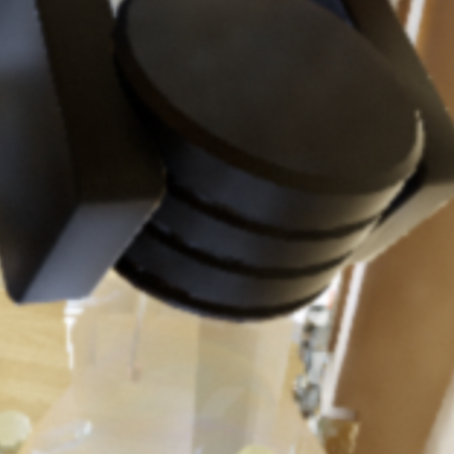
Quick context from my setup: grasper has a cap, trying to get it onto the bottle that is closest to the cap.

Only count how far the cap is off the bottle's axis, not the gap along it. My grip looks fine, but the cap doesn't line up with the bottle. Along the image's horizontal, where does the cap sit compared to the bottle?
To the right of it.

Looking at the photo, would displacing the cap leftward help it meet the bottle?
Yes

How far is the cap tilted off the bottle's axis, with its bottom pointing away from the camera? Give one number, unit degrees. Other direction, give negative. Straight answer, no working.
5

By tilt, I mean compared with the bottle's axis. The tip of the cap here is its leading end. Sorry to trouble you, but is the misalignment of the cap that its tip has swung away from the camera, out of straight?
Yes

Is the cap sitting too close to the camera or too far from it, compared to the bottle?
Too far

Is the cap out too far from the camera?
Yes

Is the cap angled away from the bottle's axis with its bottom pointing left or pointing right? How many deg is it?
Left, 18°

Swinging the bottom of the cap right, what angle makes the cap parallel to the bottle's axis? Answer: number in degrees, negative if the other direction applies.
18

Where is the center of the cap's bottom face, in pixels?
(205, 202)

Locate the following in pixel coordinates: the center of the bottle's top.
(180, 308)

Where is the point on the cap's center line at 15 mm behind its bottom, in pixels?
(264, 89)

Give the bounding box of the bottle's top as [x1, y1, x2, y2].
[65, 233, 294, 399]

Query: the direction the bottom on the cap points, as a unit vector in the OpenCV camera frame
[-0.38, 0.61, 0.70]

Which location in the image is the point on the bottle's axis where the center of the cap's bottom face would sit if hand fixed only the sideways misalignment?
(184, 207)

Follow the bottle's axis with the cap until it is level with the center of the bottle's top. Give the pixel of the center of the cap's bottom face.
(199, 303)

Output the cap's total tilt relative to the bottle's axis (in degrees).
18°
